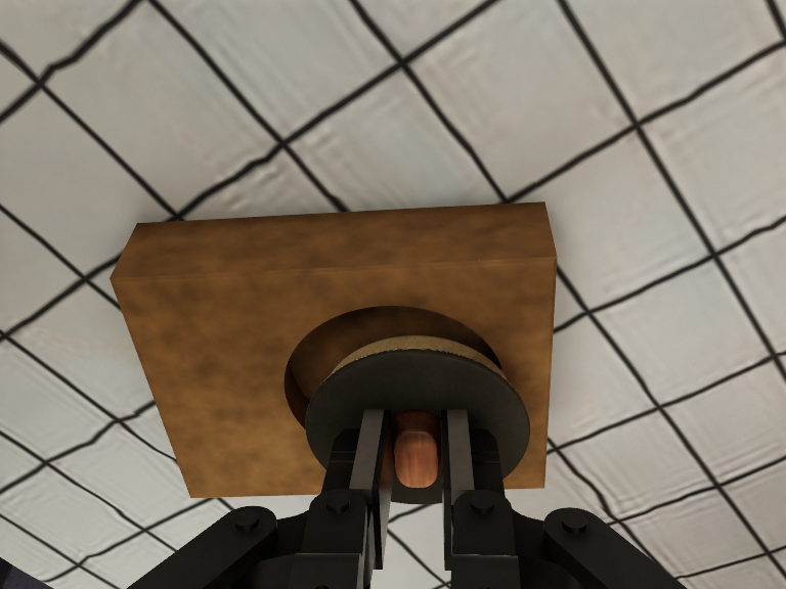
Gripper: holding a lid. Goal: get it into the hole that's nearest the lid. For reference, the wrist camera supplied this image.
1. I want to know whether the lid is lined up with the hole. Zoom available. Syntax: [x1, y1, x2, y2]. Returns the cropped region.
[240, 159, 670, 589]
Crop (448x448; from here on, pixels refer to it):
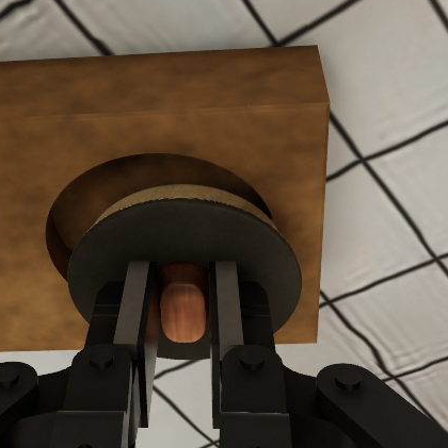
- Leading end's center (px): [184, 256]
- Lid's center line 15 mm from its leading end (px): [183, 299]
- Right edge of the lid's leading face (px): [284, 260]
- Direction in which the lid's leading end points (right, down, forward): [0.05, -0.62, 0.78]
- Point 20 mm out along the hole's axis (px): [157, 299]
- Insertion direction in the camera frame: [0.03, -0.62, 0.79]
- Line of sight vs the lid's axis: 46.2°
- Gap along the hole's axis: 3.1 mm
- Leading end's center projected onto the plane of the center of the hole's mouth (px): [184, 248]

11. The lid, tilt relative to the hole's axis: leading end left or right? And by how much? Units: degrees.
1.1° right

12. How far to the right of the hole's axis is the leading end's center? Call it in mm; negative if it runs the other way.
6.7

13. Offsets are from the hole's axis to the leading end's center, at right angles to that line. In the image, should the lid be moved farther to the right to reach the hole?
No

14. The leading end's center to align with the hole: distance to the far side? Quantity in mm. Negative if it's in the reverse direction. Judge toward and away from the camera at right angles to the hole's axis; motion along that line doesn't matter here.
-2.0

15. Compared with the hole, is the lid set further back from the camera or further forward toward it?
Further back

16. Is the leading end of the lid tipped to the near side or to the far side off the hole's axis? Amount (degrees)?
0.3° to the near side
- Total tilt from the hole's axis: 1.1°
